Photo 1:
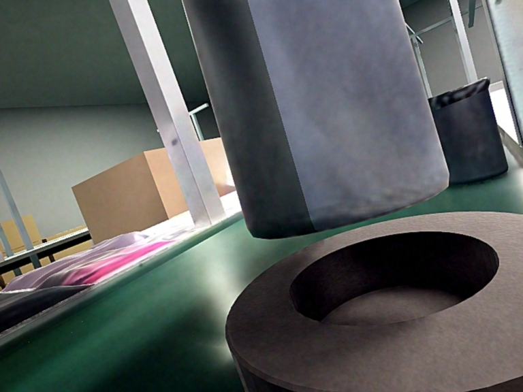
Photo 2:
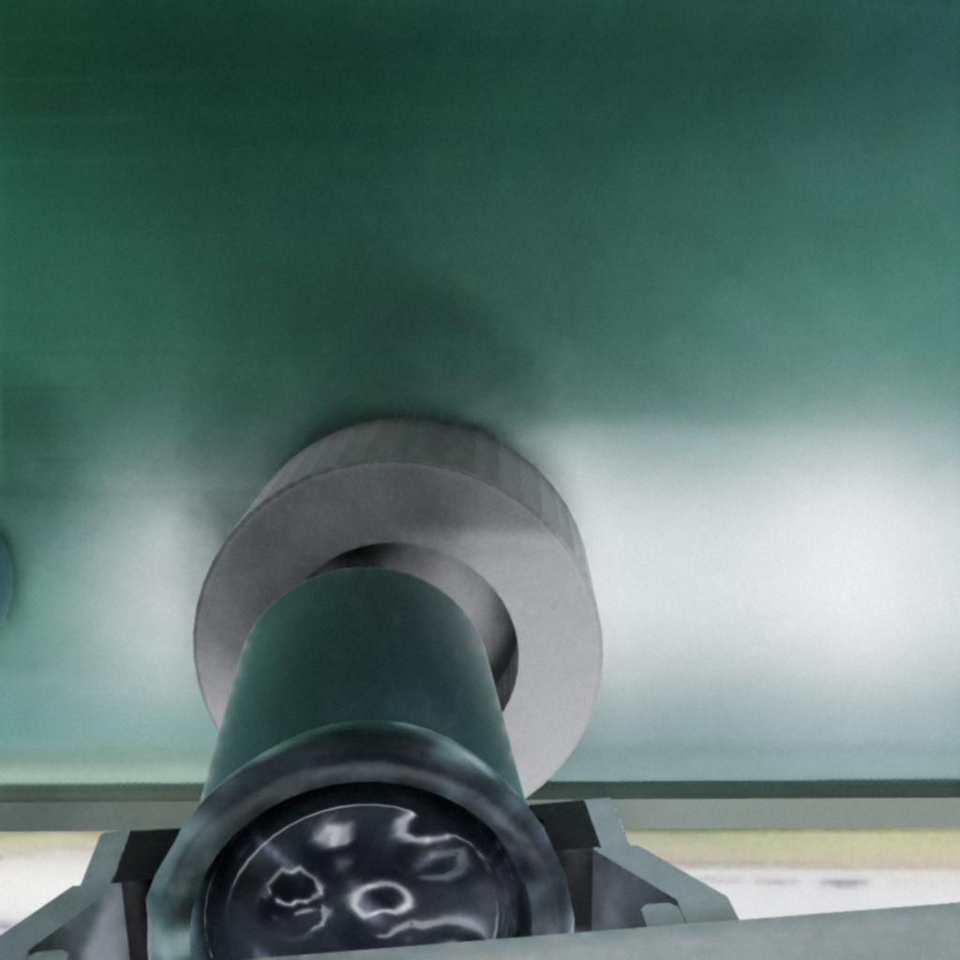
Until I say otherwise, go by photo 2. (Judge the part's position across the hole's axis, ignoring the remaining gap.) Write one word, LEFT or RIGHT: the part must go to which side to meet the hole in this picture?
RIGHT
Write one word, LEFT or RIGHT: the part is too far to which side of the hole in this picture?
LEFT
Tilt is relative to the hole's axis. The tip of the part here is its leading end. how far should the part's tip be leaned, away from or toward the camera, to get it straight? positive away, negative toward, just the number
-3°
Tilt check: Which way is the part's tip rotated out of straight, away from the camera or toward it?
The tip is rotated 3° away from the camera.
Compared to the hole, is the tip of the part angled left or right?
Left.
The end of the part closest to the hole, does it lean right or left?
It leans left.
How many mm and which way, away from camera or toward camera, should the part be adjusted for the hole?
2 mm away from the camera.
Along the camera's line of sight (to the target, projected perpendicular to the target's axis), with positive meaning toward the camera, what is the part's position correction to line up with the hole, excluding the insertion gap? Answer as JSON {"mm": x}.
{"mm": -2}
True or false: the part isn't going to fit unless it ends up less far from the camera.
False
